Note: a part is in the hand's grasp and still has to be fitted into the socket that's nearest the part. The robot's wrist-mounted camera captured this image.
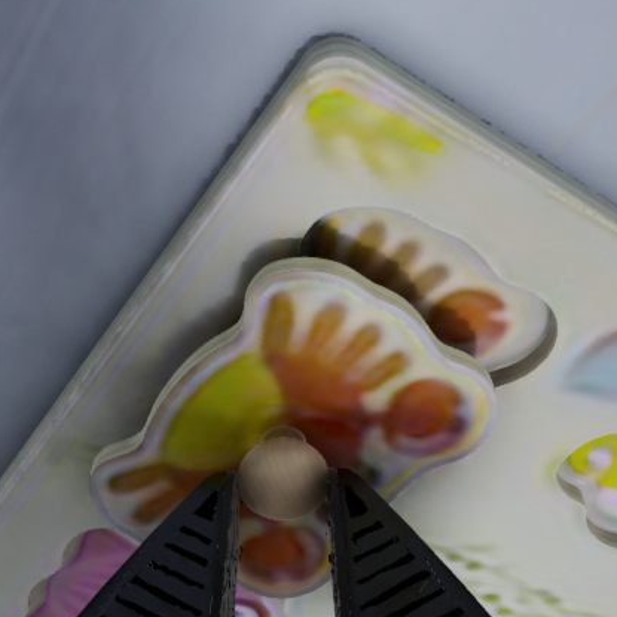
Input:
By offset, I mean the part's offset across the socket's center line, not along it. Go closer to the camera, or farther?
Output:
Closer.
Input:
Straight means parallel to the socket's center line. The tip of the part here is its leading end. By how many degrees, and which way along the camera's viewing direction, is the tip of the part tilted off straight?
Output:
8° away from the camera
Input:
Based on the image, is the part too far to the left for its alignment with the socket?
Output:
Yes
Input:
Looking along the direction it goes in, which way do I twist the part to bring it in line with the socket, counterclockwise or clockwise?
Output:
Twist it 3° counterclockwise.
